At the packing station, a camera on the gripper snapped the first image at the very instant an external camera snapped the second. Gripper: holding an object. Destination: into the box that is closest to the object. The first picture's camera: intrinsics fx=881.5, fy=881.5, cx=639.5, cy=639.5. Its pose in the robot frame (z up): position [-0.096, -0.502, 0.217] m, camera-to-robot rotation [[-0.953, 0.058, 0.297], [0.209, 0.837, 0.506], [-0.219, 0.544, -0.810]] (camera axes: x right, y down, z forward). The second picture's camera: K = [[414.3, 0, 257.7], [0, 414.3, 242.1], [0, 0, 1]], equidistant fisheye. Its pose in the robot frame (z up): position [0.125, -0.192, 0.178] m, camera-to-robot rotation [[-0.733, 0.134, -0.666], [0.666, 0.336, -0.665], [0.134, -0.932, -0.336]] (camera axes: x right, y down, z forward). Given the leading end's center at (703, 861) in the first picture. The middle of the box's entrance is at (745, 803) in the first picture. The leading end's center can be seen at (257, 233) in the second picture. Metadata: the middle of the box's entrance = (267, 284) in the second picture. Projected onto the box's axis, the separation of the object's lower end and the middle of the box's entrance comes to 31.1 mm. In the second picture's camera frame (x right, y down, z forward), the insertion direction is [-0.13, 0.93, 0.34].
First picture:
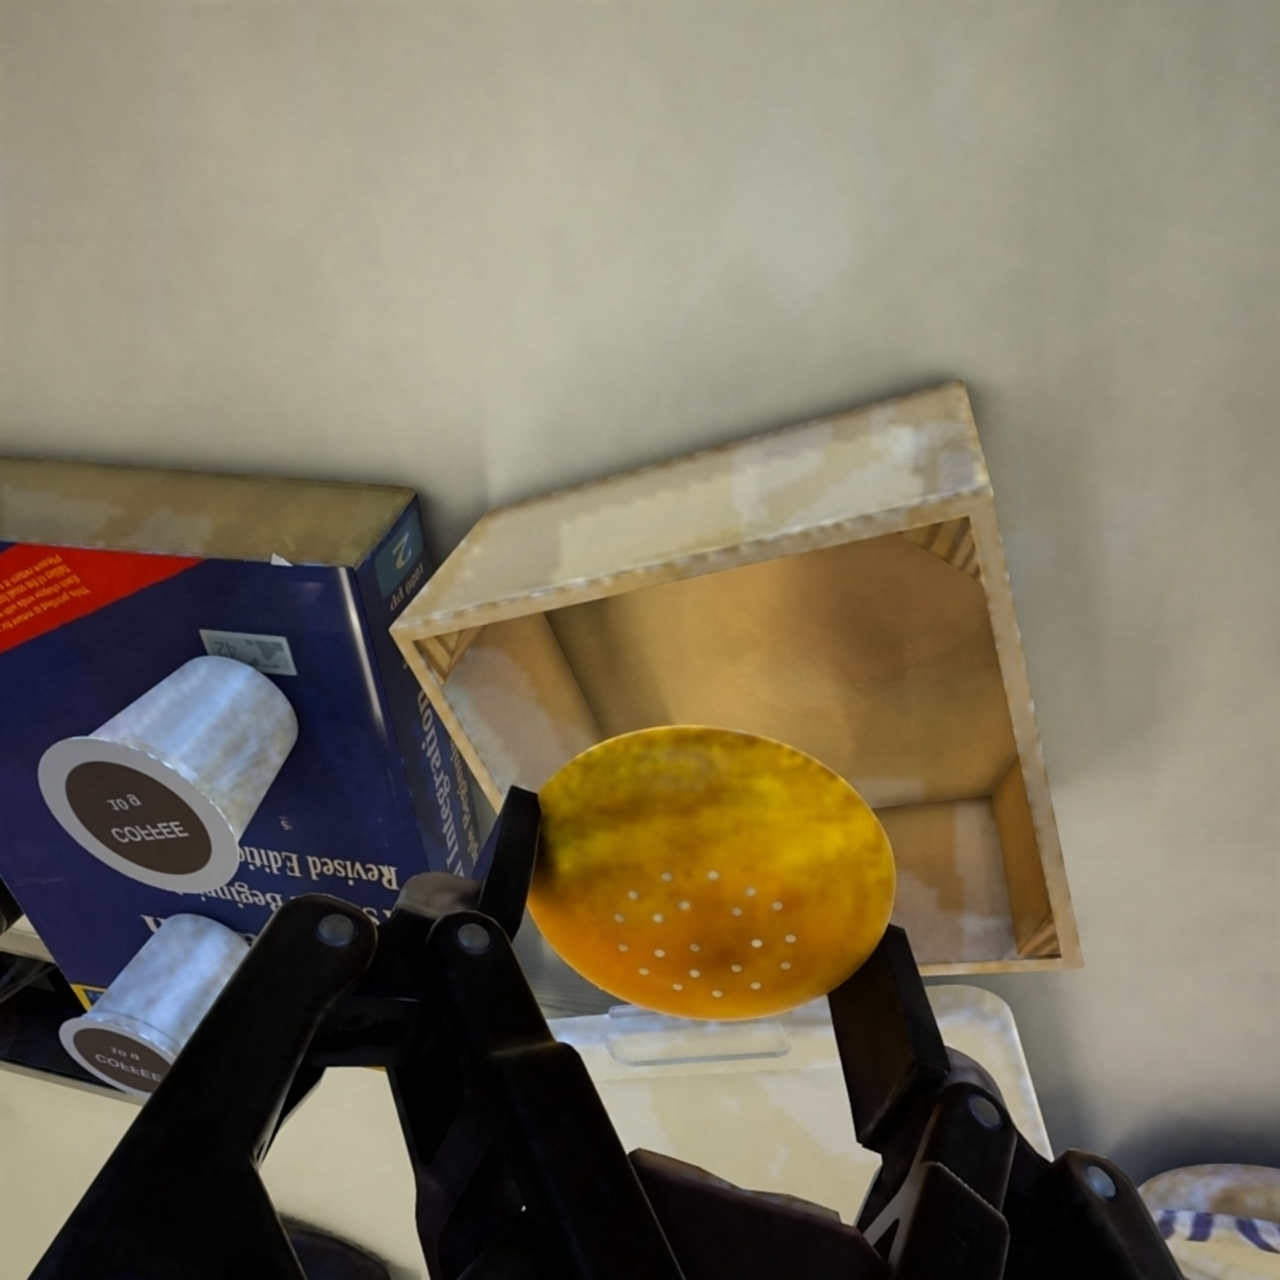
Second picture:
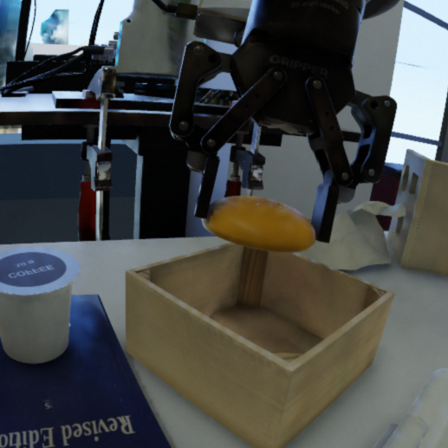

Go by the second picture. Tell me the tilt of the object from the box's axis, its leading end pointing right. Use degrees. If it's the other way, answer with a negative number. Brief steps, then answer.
Leading end at (257, 233)
20 mm back along its center line: (263, 203)
If it were straight, that would be at (261, 203)
The difference has a component of 2.0 px right
At about 1.59 px/mm, that's 2.0 / 1.59 = 1.3 mm
Its back end leans asin(1.3 / 20) = 4° that way, so its leading end points left
Final answer: -4

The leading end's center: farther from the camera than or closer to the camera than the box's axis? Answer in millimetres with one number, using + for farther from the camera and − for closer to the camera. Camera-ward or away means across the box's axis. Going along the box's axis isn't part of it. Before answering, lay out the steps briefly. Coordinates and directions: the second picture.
The second picture: leading end at (257, 233), box at (267, 284)
The first picture: leading end at (703, 861), box at (745, 803)
Let g be the gap along the axis, d the offset away from the second picture's camera, and s the offset to the right in the second picture
s ≈ -11.4 mm
In the second picture it looks 31.0 mm out along the axis: 0.91 g + 0.42 d + 0.01 s = 31.0
In the first picture it looks 13.1 mm out along the axis: 0.7 g - 0.62 d + 0.36 s = 13.1
Solving: g = 30.9 mm, d = 7.1 mm
Final answer: +7.1

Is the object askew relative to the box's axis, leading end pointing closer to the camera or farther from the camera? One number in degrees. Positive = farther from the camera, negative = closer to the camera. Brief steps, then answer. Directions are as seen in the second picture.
If it were straight, the object would be seen about 72° from end-on
It's seen about 75° from end-on
Its back end leans 75 - 72 = 3° farther from the camera, so its leading end points closer to the camera
Final answer: -3

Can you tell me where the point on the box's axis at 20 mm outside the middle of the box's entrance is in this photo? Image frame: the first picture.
(734, 866)

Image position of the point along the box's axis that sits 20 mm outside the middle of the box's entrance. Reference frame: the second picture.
(272, 256)

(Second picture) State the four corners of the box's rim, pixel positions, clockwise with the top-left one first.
(134, 272), (254, 238), (388, 291), (291, 365)

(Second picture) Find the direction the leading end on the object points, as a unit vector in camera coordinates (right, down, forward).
[-0.20, 0.94, 0.28]

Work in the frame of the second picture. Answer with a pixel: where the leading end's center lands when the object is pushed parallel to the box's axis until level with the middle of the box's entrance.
(251, 277)

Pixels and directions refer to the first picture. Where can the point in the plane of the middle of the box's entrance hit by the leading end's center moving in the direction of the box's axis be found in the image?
(725, 761)
